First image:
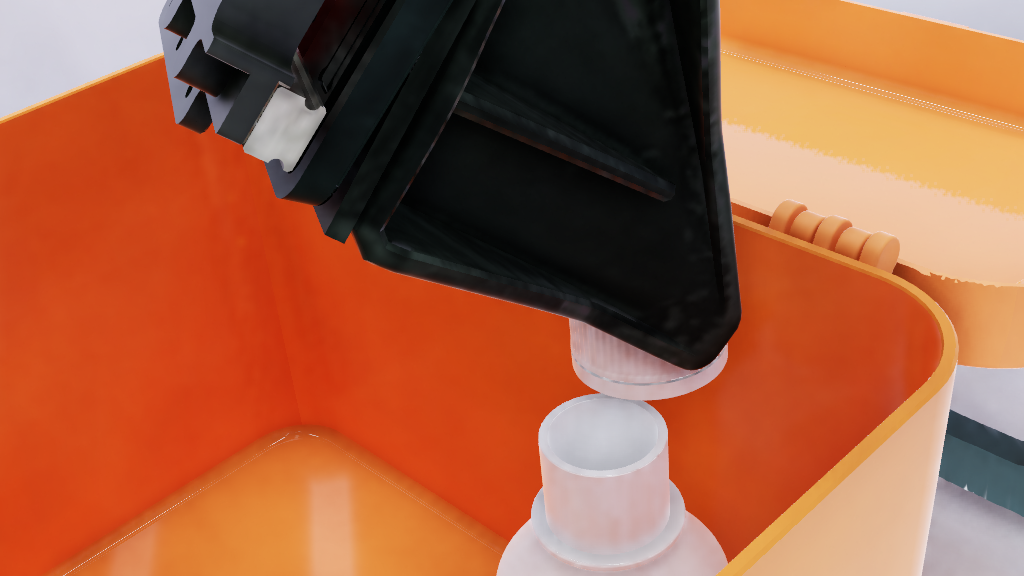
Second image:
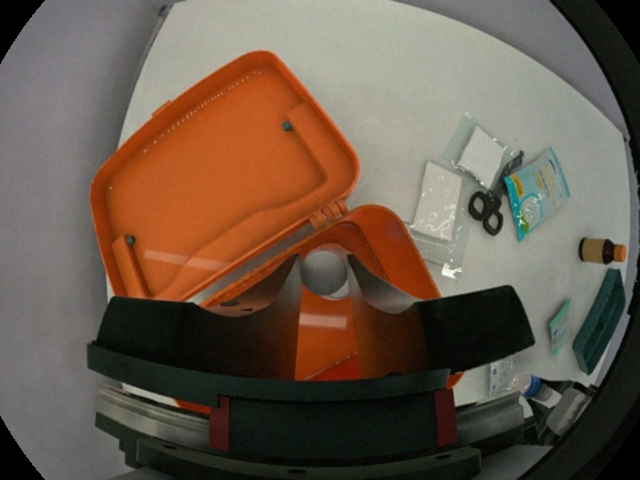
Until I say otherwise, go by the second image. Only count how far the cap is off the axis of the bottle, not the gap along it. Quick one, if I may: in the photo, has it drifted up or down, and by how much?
Up, 12 mm

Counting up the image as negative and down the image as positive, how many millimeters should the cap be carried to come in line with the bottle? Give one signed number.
+12 mm

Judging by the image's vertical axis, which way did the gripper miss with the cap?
Up

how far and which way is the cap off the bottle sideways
10 mm left

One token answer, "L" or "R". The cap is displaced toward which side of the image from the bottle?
L

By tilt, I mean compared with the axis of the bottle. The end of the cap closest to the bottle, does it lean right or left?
It leans right.

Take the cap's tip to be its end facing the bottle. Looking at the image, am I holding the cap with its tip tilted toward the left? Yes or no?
No

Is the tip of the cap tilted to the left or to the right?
The tip is tilted to the right.
